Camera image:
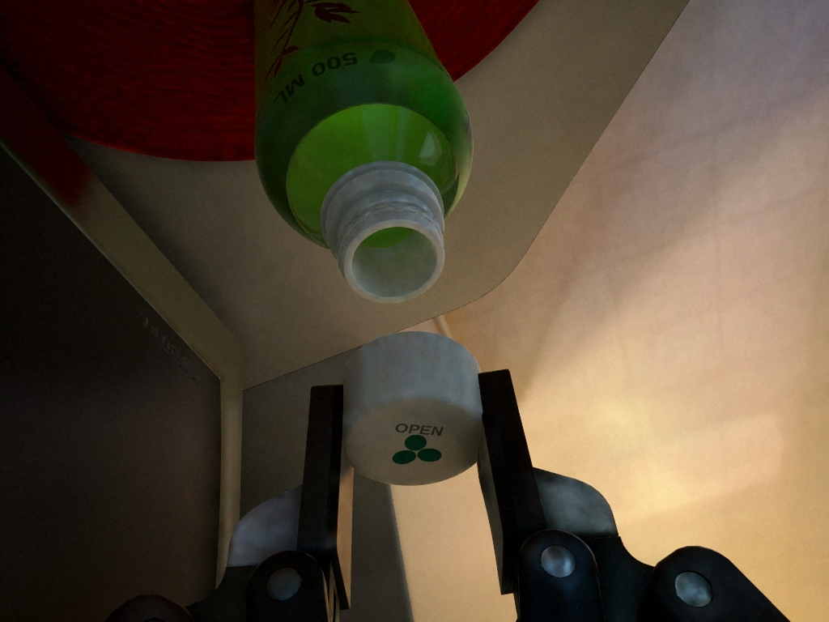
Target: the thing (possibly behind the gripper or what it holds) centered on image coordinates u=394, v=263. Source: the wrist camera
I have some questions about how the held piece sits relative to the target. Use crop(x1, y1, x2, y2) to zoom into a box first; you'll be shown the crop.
crop(240, 140, 600, 500)
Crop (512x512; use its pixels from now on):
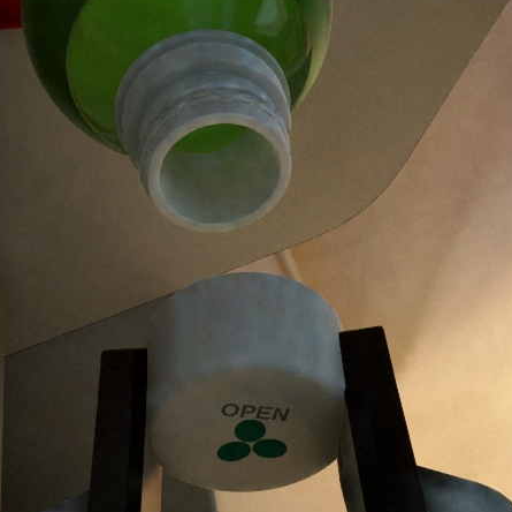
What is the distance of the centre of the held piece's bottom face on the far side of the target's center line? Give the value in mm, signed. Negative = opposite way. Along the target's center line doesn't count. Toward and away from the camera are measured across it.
7.4
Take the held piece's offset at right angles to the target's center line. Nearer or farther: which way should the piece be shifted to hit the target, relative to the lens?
Nearer
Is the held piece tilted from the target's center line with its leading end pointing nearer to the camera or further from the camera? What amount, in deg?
1° nearer
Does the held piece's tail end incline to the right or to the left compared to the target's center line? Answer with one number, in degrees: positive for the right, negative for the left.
-7
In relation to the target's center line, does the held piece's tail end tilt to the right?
No
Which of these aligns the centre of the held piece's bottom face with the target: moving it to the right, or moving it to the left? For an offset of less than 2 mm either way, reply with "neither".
Right
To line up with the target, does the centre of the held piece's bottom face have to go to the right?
Yes
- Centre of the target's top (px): [219, 176]
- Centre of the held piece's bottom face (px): [243, 340]
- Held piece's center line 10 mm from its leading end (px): [246, 392]
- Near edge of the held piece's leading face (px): [225, 269]
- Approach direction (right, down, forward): [-0.17, -0.63, 0.75]
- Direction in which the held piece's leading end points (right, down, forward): [-0.06, -0.67, 0.74]
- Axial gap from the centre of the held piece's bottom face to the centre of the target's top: 31.2 mm
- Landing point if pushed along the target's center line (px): [213, 212]
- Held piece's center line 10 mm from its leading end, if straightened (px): [254, 390]
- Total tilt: 7°
